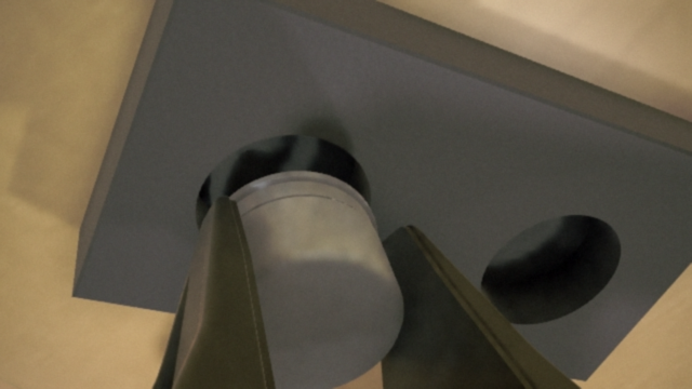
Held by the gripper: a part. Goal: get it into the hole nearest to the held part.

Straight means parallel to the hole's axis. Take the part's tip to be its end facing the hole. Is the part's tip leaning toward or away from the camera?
It's leaning away from the camera.
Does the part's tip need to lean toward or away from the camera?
It needs to lean toward the camera.
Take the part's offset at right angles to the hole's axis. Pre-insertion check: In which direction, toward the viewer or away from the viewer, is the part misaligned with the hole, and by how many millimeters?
Away from the viewer, 3.4 mm
